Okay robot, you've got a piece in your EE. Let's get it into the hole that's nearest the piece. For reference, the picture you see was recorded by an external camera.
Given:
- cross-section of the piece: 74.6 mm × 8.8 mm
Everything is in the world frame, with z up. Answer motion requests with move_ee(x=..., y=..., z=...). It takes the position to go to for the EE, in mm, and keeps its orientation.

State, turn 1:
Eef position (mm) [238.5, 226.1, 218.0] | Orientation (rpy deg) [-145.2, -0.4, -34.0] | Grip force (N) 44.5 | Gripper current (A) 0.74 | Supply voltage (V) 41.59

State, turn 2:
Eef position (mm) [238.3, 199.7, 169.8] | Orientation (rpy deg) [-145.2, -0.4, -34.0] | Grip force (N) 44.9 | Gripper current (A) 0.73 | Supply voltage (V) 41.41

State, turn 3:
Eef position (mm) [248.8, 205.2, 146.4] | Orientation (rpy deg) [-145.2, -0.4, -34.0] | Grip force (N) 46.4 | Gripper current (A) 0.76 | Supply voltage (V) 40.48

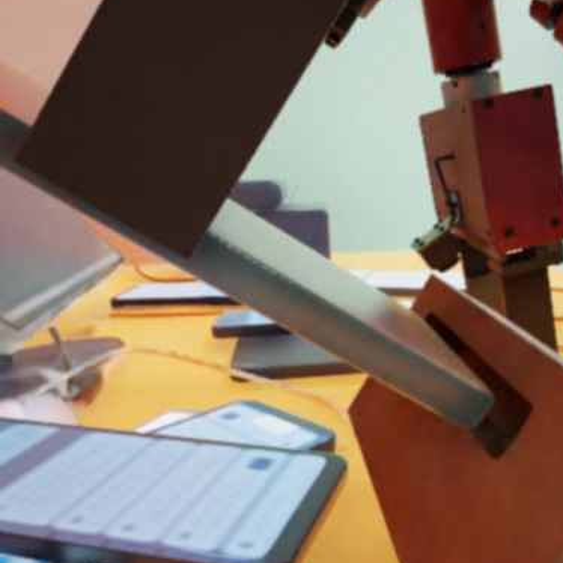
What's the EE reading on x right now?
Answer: 248.8
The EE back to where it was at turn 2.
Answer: move_ee(x=238.3, y=199.7, z=169.8)
